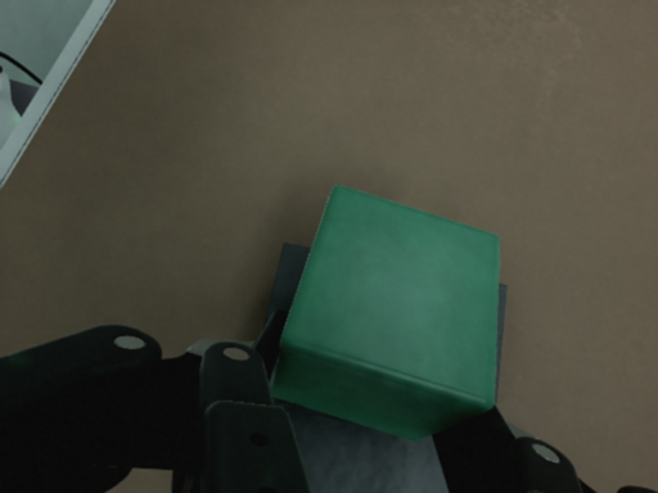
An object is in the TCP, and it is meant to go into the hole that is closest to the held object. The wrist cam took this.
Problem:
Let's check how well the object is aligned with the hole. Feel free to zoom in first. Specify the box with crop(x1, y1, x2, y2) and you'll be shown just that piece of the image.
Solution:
crop(150, 153, 490, 493)
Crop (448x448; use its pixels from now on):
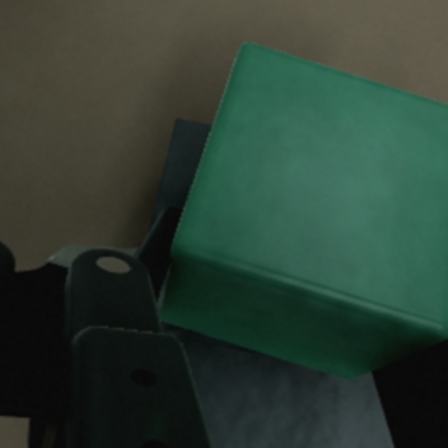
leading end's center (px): (275, 255)
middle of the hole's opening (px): (272, 259)
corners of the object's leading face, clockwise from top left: (211, 149), (376, 202), (353, 383), (154, 320)
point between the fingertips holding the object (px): (281, 275)
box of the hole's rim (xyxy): [163, 155, 375, 374]
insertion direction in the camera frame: [0.01, 0.27, 0.96]
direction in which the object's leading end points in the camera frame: [-0.17, 0.53, 0.83]
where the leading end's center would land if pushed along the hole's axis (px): (273, 257)
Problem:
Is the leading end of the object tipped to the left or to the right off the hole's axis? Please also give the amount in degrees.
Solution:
11° left
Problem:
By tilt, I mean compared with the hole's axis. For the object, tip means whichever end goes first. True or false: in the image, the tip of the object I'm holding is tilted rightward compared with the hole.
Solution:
False
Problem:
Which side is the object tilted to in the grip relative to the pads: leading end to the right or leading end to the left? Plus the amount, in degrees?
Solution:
0°
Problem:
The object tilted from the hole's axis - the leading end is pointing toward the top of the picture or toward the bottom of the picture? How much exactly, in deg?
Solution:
16° down
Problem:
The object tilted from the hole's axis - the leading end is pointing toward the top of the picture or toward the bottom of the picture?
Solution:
down
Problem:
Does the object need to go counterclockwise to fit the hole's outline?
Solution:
Yes
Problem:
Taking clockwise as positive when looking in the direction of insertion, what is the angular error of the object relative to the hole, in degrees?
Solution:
5°
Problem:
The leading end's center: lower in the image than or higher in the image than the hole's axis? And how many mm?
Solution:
0.4 mm higher
